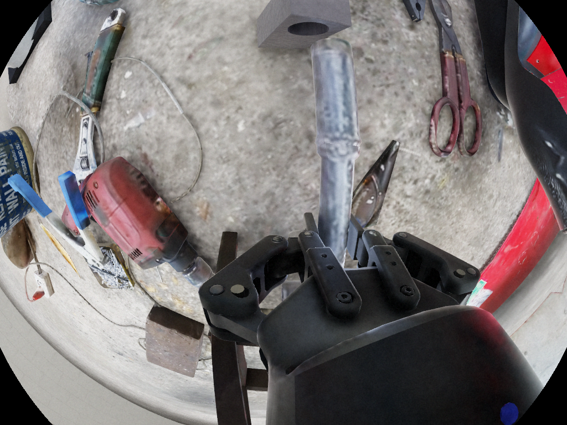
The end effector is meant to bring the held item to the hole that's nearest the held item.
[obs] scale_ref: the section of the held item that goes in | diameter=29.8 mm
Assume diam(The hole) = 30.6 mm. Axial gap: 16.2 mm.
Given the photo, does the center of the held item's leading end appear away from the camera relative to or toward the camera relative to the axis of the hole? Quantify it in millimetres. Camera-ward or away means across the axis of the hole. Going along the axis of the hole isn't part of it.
Unclear from this view: somewhere between 8.0 mm toward and 2.0 mm away. A closer look or another angle would help.
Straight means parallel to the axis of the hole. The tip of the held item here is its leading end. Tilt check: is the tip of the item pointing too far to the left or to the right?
left
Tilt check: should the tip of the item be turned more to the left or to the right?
right
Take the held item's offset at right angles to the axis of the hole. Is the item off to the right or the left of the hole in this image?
The right
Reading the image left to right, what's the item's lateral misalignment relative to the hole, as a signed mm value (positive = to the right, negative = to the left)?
+15.6 mm
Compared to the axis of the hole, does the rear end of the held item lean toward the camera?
yes
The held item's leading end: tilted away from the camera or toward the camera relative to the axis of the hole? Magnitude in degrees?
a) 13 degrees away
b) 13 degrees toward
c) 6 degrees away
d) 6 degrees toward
a
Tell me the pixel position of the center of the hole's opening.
(308, 29)
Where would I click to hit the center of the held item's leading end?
(331, 47)
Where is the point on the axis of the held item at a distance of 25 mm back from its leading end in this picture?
(334, 77)
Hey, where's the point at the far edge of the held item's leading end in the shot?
(330, 56)
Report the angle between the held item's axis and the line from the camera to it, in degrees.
61
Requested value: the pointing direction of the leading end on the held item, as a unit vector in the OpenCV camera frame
[-0.05, -0.97, -0.24]
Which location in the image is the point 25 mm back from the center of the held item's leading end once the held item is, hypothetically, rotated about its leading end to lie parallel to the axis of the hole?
(332, 79)
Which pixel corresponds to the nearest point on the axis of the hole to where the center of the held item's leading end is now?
(309, 48)
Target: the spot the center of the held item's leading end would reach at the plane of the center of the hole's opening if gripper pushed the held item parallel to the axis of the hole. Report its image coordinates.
(329, 28)
